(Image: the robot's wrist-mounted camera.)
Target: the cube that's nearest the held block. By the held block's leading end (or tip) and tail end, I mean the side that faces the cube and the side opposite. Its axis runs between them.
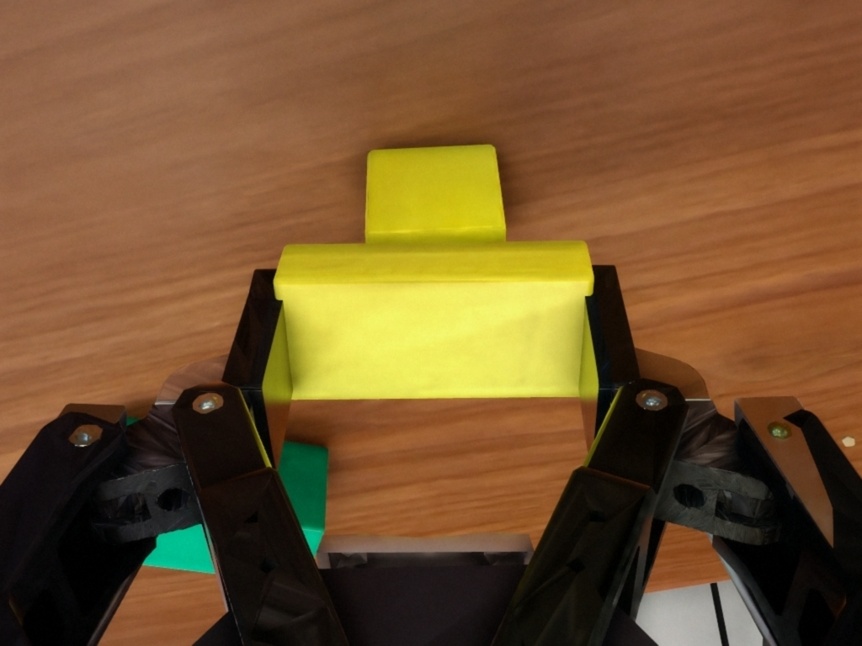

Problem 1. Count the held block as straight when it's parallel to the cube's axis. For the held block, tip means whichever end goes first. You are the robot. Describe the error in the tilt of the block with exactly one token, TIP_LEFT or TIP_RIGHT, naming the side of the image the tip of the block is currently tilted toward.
TIP_RIGHT
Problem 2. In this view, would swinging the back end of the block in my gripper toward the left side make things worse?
Yes
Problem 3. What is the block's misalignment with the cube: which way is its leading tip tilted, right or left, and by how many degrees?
Right, 3 degrees
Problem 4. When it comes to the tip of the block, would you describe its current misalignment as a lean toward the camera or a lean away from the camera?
Away
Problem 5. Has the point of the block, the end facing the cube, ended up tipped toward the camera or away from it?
Away from it
